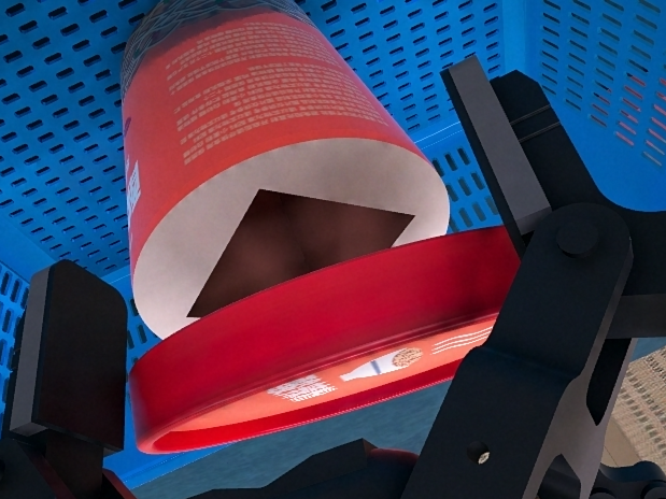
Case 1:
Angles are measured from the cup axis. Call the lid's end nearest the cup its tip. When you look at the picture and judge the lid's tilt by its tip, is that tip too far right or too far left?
The tip is too far right.
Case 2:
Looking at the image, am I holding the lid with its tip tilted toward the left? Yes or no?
No
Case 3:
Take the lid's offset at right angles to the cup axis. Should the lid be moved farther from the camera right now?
Yes
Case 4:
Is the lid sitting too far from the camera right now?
No
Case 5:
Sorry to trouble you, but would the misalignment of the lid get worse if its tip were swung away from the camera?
No
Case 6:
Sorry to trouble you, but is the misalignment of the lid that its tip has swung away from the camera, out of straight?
No
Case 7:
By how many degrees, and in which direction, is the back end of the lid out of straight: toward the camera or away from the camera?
18°, away from the camera
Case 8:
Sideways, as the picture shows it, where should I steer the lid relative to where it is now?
Further left
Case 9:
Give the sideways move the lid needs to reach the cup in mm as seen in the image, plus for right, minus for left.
-10.2 mm
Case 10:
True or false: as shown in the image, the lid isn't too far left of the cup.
True
